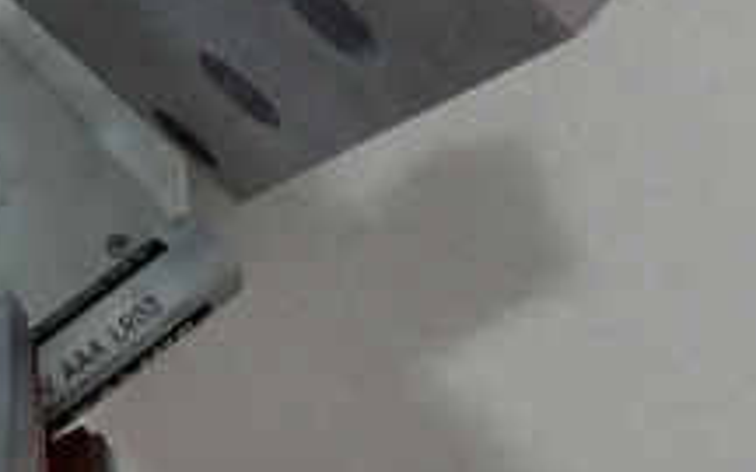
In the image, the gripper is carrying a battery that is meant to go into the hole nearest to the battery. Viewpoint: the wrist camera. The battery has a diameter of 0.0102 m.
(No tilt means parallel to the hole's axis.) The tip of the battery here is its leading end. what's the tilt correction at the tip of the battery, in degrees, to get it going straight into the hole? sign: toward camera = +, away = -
+9°
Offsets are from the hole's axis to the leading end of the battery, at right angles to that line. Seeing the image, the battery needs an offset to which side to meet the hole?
The left
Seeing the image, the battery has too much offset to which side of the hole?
The right
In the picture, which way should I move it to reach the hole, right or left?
left
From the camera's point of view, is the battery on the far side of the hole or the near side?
The far side
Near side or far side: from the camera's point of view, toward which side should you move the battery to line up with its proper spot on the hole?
Near side
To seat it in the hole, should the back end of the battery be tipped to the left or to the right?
right
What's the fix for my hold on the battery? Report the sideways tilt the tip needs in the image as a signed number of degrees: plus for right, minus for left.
-11°
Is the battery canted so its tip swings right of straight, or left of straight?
Right
